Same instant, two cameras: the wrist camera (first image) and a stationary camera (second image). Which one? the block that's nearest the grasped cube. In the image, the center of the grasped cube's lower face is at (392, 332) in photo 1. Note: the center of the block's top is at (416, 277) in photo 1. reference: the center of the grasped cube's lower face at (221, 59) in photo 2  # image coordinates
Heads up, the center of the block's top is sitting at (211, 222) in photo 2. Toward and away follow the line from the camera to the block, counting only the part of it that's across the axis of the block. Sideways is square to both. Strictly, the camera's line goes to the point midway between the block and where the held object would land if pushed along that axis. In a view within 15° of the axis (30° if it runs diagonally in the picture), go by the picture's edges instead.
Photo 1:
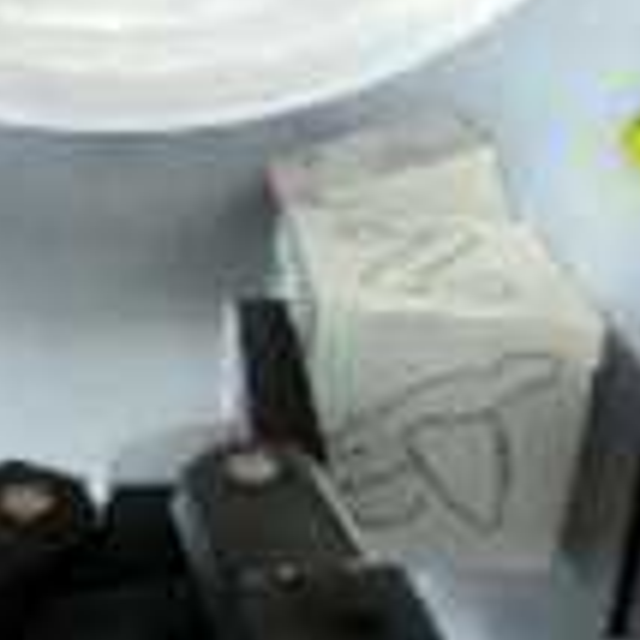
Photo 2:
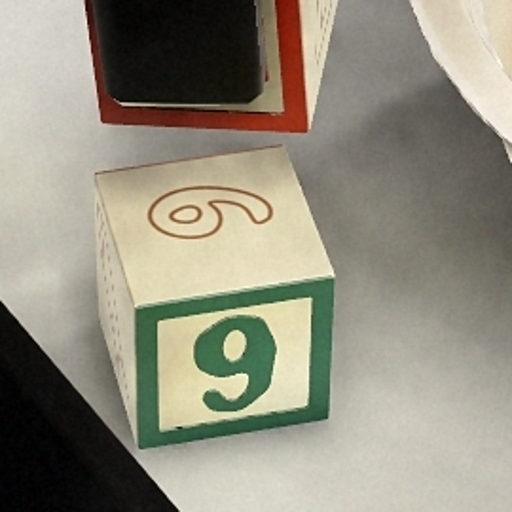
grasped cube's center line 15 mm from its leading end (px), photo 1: (415, 386)
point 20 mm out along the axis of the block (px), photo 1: (444, 325)
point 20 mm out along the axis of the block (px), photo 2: (211, 117)
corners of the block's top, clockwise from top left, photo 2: (91, 171), (285, 141), (337, 276), (133, 308)
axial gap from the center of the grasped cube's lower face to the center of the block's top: 24.7 mm
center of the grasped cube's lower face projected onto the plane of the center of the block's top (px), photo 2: (220, 190)
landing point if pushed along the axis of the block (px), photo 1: (363, 272)
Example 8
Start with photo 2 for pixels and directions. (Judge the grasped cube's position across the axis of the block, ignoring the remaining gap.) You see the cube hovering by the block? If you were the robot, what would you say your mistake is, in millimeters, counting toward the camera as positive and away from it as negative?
-7.2 mm
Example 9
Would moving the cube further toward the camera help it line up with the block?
Yes
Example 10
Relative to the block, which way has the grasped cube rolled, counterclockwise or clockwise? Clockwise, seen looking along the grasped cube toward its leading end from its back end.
clockwise
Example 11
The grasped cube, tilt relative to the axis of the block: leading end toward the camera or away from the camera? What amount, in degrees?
1° away
